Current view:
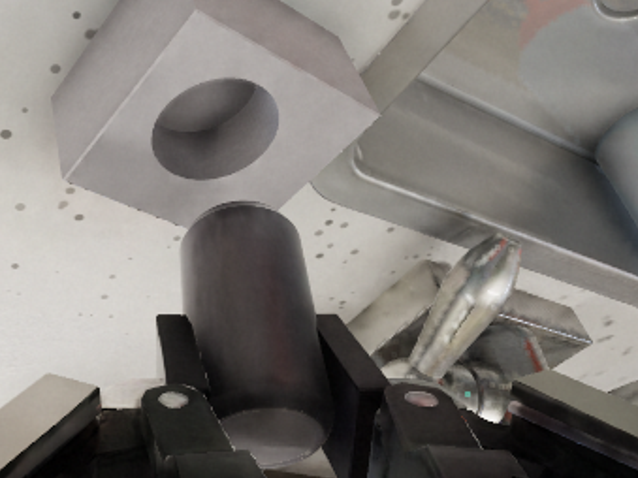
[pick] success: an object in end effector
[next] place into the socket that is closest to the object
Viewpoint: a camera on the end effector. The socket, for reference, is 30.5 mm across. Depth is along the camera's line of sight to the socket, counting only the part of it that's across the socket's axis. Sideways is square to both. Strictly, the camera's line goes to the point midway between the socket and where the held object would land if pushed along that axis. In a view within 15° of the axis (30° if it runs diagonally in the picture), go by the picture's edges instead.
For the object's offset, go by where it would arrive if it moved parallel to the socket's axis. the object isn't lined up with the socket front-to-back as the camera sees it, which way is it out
back, away from the camera
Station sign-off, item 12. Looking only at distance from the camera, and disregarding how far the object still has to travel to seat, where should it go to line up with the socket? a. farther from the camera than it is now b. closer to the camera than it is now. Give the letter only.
b
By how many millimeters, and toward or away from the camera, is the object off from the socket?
15 mm away from the camera.
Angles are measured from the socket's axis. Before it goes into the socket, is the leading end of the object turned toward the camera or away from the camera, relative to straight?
away
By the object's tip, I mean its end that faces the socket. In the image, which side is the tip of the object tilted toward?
Right
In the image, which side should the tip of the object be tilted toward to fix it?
Left
